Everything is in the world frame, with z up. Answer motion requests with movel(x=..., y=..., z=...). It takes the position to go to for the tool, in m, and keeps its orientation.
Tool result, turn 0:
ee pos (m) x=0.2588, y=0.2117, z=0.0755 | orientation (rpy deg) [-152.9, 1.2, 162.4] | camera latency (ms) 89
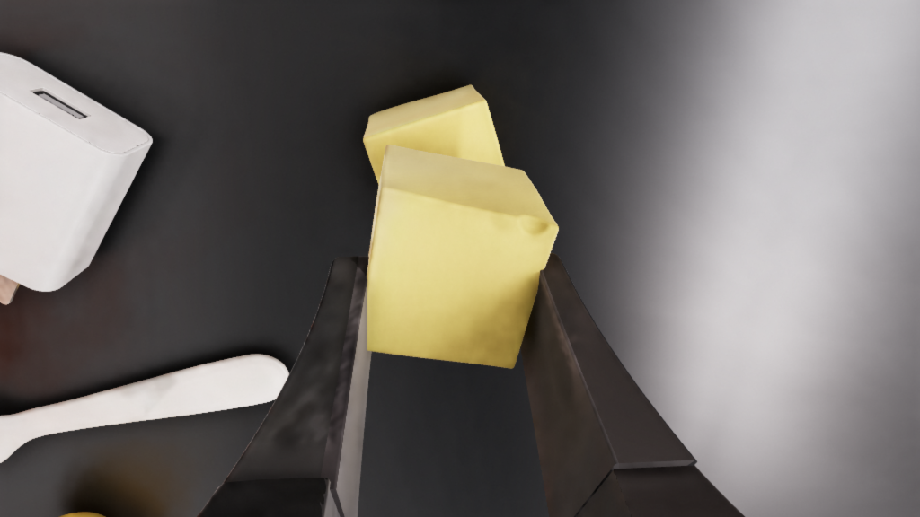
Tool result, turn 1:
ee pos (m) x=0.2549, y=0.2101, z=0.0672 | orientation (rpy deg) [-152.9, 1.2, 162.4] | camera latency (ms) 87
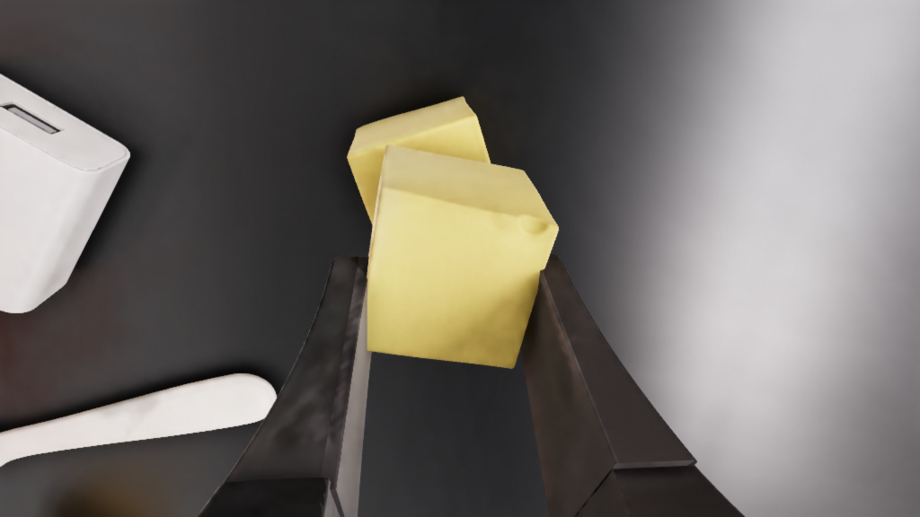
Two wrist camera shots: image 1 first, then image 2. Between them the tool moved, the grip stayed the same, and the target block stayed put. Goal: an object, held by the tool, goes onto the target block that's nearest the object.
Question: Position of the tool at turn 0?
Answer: x=0.2588, y=0.2117, z=0.0755

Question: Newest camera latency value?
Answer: 87 ms

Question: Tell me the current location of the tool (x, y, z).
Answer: x=0.2549, y=0.2101, z=0.0672
